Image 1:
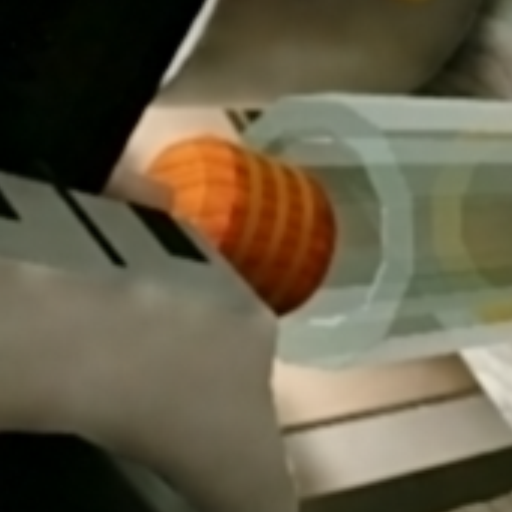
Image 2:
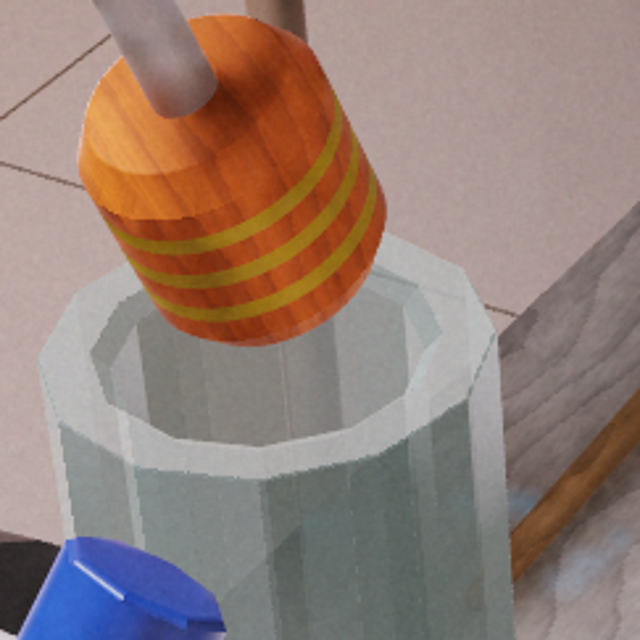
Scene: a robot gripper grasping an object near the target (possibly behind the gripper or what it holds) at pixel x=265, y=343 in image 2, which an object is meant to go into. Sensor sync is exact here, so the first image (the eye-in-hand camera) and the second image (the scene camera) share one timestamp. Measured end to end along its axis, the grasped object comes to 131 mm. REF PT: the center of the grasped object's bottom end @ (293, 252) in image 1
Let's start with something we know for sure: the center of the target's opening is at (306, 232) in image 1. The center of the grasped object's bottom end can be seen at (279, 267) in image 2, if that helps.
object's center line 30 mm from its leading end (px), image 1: (140, 197)
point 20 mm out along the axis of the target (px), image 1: (217, 237)
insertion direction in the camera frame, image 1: [0.75, -0.04, 0.66]
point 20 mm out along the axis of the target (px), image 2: (247, 175)
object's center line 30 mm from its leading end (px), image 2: (168, 63)
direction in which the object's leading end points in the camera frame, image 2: [0.37, 0.60, 0.70]
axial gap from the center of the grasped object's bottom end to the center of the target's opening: 6 mm
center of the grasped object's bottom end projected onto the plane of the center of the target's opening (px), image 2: (285, 319)
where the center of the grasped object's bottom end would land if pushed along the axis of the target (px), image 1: (321, 250)

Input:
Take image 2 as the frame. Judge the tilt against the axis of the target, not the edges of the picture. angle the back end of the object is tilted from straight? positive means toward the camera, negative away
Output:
+12°

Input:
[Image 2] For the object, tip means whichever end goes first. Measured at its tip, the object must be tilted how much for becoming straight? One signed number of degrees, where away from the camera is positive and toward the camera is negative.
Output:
-12°

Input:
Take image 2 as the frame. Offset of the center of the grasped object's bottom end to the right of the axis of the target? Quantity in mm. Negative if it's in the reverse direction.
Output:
2

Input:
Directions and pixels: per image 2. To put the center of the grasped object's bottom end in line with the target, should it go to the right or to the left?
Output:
left

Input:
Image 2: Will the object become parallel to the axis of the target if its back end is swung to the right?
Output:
yes

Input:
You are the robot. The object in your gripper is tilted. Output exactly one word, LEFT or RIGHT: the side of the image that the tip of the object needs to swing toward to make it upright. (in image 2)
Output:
LEFT

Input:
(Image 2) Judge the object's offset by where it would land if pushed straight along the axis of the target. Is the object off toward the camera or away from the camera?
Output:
away from the camera

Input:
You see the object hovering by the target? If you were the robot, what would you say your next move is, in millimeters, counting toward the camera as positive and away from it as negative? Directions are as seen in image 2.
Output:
+4 mm
